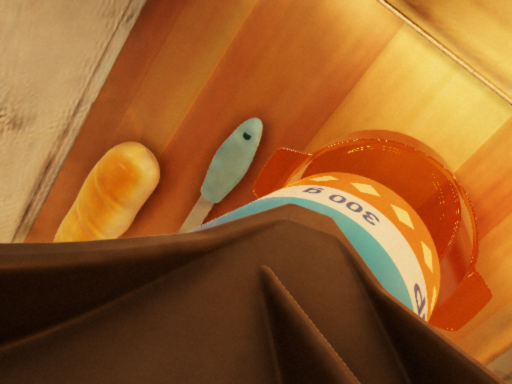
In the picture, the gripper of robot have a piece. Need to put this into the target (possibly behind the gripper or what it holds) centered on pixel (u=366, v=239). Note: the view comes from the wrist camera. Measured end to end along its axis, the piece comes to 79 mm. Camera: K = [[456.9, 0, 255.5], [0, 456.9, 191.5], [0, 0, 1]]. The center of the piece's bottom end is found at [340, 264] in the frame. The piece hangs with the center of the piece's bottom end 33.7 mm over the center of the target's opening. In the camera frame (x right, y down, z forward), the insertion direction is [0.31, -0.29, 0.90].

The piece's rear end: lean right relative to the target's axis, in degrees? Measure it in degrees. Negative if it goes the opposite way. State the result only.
-12
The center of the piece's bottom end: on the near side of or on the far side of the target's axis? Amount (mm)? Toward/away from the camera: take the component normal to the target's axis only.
near side, 3.0 mm
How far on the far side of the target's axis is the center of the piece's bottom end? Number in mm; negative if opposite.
-3.0
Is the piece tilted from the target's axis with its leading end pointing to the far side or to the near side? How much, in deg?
far side, 1 degree
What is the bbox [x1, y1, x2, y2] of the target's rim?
[273, 145, 473, 325]
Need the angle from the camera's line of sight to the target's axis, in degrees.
23 degrees
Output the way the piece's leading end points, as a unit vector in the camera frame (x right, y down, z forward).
[0.50, -0.22, 0.84]
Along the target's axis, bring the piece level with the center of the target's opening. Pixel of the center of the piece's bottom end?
[352, 228]
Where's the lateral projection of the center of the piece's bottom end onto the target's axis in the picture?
[357, 277]
